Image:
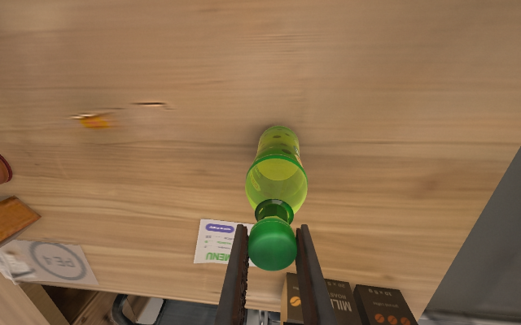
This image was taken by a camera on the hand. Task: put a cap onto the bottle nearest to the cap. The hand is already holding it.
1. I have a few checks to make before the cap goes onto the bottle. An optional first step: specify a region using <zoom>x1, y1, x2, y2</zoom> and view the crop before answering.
<zoom>220, 160, 320, 260</zoom>
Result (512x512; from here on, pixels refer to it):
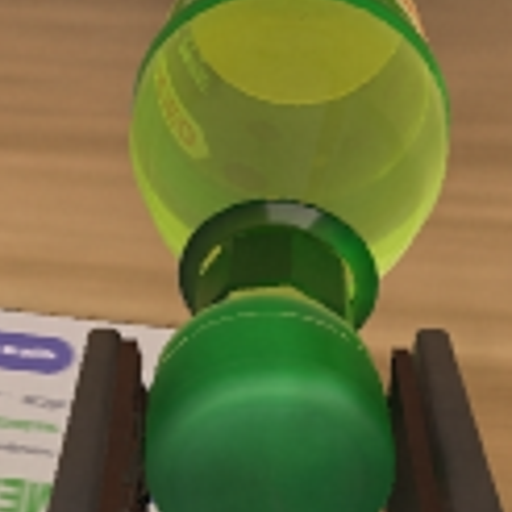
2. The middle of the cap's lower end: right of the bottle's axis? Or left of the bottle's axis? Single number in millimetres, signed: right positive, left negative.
-0.6
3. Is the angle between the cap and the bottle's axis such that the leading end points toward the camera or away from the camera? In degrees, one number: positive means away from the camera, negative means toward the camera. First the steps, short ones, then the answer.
If it were straight, the cap would be seen about 45° from end-on
It's seen about 40° from end-on
Its back end leans 45 - 40 = 5° toward the camera, so its leading end points away from the camera
Final answer: 5
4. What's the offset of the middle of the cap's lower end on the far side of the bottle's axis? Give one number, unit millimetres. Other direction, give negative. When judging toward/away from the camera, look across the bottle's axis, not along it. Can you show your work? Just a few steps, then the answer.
Leading end at [265, 389], bottle at [272, 342]
Gap along the axis ≈ 18.0 mm
Pushed straight on, it lands at [271, 296]
Its miss has a component of 45.7 px toward the camera
Scale that way ≈ 5.3 px/mm
Offset = 45.7 / 5.3 = 8.6 mm
Final answer: -8.6
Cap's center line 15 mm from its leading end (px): [270, 479]
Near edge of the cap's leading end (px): [270, 293]
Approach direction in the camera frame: [0.11, -0.41, 0.91]
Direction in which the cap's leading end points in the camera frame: [0.02, -0.33, 0.94]
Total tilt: 7°
